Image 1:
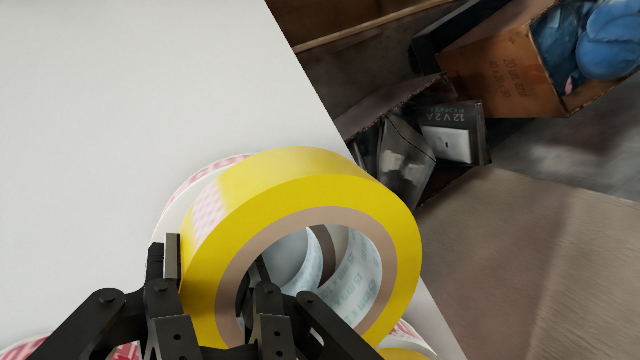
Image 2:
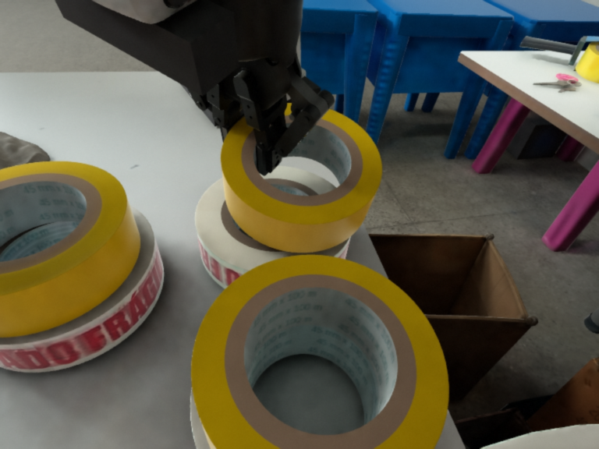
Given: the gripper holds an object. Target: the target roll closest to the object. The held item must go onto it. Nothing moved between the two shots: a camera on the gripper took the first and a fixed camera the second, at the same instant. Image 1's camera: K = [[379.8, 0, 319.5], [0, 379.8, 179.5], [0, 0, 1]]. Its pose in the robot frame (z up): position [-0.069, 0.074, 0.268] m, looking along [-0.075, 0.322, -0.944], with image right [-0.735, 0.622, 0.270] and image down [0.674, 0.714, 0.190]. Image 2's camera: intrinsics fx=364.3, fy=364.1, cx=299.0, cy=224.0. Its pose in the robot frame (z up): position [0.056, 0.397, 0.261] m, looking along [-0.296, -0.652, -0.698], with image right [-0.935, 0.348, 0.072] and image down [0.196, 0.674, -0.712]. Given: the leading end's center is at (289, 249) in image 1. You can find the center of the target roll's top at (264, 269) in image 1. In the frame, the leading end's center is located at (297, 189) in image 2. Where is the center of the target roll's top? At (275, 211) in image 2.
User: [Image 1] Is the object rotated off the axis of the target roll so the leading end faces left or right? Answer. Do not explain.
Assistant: left
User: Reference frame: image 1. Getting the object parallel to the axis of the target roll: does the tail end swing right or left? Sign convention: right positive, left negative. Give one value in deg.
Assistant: -2
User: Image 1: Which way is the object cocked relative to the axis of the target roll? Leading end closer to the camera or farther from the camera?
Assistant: closer
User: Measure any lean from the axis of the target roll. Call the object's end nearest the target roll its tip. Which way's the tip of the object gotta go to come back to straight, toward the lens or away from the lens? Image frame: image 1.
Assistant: Away
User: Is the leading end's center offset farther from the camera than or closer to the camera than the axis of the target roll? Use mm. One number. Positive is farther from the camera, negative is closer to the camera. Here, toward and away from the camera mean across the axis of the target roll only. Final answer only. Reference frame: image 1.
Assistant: -13.1
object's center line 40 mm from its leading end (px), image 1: (312, 290)
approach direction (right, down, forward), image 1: [-0.27, -0.19, 0.94]
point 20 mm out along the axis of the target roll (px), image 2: (276, 193)
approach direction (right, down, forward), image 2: [-0.07, 0.71, 0.70]
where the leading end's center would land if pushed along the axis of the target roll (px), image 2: (296, 202)
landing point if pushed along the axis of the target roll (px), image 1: (284, 239)
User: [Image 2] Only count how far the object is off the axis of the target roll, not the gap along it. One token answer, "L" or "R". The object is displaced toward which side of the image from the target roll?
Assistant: R
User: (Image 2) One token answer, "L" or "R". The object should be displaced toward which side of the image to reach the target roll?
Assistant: L
